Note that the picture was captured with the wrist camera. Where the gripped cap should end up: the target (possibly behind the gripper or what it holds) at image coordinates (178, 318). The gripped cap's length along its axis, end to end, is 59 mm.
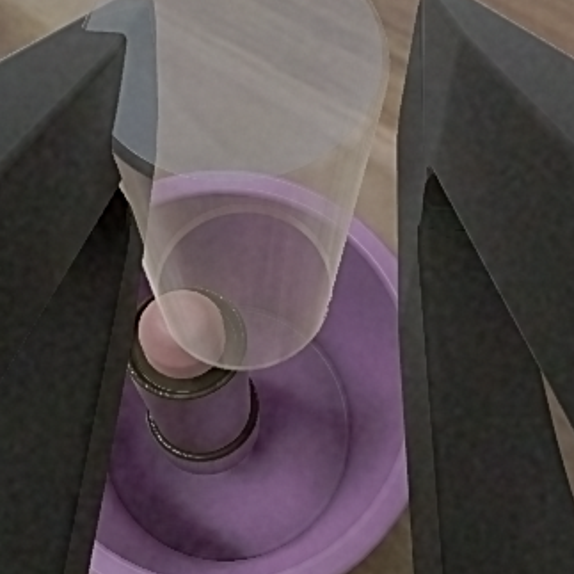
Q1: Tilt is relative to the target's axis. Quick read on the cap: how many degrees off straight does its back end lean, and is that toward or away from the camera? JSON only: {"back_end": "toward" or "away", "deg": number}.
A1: {"back_end": "toward", "deg": 2.9}

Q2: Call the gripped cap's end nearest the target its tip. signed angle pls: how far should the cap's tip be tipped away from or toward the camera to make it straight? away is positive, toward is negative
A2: -2.9°

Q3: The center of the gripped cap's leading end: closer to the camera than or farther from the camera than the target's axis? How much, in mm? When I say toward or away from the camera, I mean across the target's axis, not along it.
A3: 1 mm farther

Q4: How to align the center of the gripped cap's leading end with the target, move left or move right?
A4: left
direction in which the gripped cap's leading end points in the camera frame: [-0.04, 0.41, 0.91]
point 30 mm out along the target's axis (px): (159, 229)
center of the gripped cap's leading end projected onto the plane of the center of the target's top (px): (244, 298)
